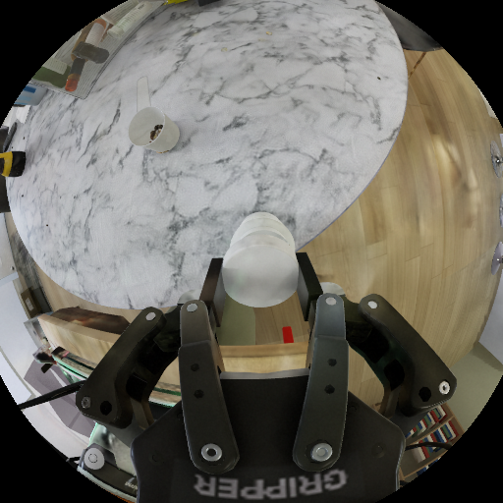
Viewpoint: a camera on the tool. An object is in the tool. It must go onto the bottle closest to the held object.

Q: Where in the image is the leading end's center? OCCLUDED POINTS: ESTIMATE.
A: [260, 267]
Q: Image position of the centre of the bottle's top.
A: [263, 259]
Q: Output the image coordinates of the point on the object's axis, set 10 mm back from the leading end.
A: [260, 277]
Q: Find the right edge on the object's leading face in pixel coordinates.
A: [297, 265]
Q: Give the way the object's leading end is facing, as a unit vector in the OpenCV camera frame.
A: [0.02, -0.52, 0.86]
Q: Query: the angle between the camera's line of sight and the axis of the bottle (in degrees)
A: 18
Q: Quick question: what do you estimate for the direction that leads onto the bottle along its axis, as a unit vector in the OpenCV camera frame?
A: [0.03, -0.27, 0.96]
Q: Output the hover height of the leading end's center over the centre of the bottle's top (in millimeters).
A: 10.6
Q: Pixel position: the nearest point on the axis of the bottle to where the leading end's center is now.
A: [263, 265]
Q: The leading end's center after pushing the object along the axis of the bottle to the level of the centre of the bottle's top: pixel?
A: [260, 262]
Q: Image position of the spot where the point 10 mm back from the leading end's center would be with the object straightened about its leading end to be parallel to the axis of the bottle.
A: [260, 273]
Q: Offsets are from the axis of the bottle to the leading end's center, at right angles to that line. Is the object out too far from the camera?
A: Yes
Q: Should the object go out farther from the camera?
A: No
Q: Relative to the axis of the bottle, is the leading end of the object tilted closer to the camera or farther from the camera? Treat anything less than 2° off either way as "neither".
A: closer
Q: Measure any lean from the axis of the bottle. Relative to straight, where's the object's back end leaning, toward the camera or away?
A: It's leaning away from the camera.
